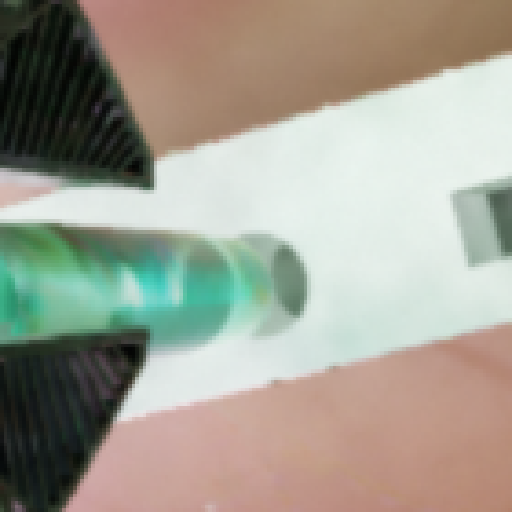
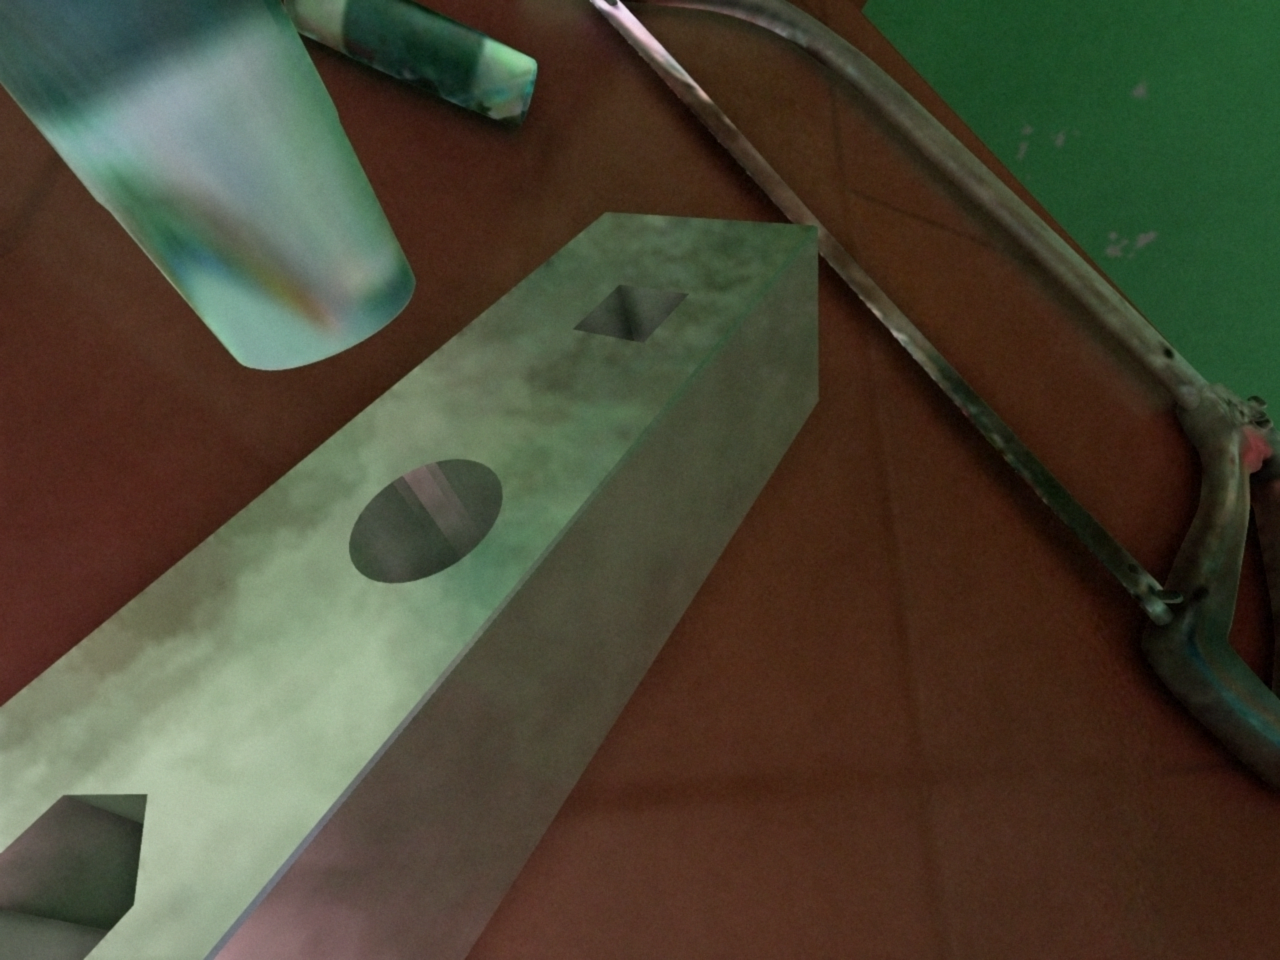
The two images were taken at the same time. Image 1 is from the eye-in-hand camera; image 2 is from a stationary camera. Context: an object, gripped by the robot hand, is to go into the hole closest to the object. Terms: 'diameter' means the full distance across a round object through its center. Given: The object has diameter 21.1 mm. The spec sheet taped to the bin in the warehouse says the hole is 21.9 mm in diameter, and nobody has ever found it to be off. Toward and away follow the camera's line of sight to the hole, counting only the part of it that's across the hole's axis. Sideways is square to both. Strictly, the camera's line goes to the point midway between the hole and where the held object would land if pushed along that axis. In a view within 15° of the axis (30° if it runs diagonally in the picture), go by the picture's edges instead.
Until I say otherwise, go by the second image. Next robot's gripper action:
Tilt the object's back end 3° closer to the camera, pivoting on its leading end. Move the object 0.0037 m left and 0.0011 m closer to the camera. Then guide it straight in.
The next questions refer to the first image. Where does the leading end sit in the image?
(224, 291)
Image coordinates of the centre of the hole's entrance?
(257, 285)
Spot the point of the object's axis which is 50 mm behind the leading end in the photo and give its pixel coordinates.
(108, 295)
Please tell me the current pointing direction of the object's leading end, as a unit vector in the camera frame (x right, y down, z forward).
[0.16, 0.07, 0.99]
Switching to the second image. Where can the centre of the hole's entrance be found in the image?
(426, 515)
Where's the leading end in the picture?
(331, 319)
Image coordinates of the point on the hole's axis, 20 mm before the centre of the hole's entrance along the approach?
(346, 404)
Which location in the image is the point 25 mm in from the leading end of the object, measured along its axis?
(152, 43)
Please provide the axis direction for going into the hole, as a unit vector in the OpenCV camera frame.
[0.21, 0.68, 0.70]
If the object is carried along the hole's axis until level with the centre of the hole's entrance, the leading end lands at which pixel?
(446, 496)
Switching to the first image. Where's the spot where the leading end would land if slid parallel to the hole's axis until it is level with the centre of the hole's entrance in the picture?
(275, 282)
